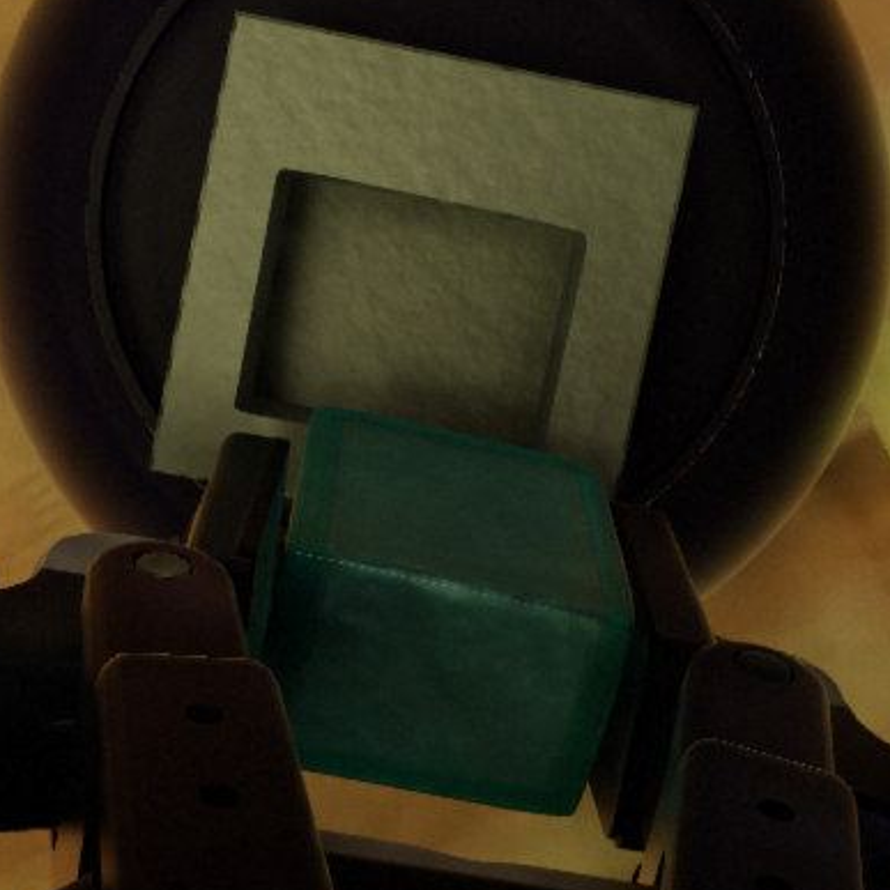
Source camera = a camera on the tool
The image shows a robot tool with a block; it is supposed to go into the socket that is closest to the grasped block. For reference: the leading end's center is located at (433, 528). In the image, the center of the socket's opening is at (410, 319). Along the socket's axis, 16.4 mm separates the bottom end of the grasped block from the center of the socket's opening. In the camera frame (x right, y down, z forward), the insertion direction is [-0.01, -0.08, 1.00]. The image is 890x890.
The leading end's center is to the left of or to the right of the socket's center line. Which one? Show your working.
Leading end at (433, 528), socket at (410, 319)
Gap along the axis ≈ 16.4 mm
Pushed straight in, it lands at (433, 505)
Its miss has a component of 22.8 px to the right
Scale that way ≈ 8.03 px/mm
Offset = 22.8 / 8.03 = 2.8 mm
Final answer: Right

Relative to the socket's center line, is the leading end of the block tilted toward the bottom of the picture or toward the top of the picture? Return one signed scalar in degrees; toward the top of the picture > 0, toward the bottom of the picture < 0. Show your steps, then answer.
Leading end at (433, 528)
30 mm back along its center line: (437, 664)
If it were straight, that would be at (434, 584)
The difference has a component of 83.2 px toward the bottom of the picture
At about 10.26 px/mm, that's 83.2 / 10.26 = 8.1 mm
Its back end leans asin(8.1 / 30) = 16° that way, so its leading end points toward the top of the picture
Final answer: 16

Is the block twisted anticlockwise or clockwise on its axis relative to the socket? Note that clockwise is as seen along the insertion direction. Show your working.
Across its leading end, its midline runs from (292, 499) to (571, 557)
Matched to the socket, that would run from (292, 503) to (572, 553)
So it's rolled about 2° clockwise
Final answer: Clockwise

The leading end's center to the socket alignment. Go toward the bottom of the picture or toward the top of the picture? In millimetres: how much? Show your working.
Leading end at (433, 528), socket at (410, 319)
Gap along the axis ≈ 16.4 mm
Pushed straight in, it lands at (433, 505)
Its miss has a component of 185.5 px toward the bottom of the picture
Scale that way ≈ 7.99 px/mm
Offset = 185.5 / 7.99 = 23.2 mm
Final answer: 23.2 mm up

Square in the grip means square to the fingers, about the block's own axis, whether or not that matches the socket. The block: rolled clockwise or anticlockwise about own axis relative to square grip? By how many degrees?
2° clockwise

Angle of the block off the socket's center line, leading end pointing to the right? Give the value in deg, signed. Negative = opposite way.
-1
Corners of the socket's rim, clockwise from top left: (278, 165), (590, 229), (539, 471), (231, 410)
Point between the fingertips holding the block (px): (432, 552)
